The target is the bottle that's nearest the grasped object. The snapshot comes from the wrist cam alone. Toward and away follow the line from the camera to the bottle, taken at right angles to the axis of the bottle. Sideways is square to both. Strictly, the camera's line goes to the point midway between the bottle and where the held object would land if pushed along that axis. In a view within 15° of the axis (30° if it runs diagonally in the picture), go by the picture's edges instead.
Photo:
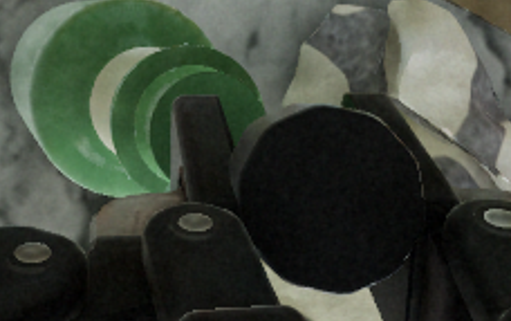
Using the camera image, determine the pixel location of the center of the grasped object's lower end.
(308, 188)
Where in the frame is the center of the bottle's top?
(209, 133)
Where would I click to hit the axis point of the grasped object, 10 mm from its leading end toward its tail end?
(323, 196)
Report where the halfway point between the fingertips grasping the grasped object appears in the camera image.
(276, 150)
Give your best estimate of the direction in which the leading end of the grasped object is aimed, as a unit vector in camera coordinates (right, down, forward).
[0.01, 0.11, 0.99]
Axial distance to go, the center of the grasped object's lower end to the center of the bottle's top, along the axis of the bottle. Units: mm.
Hard to tell when looking along the axis: probably 29 to 47 mm. A side view would settle it.
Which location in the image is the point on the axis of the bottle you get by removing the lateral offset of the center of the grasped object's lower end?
(267, 159)
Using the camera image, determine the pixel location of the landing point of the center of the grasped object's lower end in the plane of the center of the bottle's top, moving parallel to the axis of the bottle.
(243, 156)
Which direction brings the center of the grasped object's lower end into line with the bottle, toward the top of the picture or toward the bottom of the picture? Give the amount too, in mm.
1.1 mm up
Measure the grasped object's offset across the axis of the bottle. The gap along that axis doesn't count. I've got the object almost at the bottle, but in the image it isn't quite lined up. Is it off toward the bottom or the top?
bottom
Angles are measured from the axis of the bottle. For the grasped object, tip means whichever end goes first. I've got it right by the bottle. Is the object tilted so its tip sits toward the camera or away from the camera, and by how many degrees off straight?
Tip away from the camera, 8°
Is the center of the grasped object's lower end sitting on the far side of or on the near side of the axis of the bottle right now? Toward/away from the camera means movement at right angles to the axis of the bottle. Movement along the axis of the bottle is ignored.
far side
